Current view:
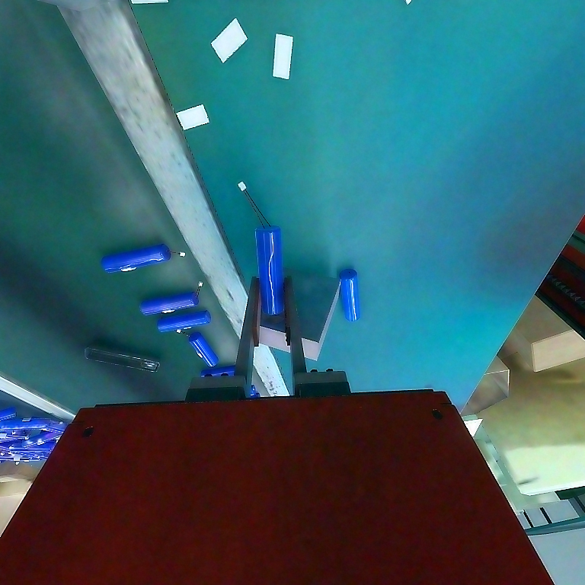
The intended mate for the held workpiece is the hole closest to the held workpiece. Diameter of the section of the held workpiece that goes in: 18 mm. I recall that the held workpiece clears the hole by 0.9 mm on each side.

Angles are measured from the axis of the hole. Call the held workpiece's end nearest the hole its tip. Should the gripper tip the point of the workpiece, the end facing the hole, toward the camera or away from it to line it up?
Away from it

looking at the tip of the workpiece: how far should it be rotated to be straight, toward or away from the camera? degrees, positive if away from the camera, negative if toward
+16°

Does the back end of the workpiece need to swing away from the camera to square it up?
No
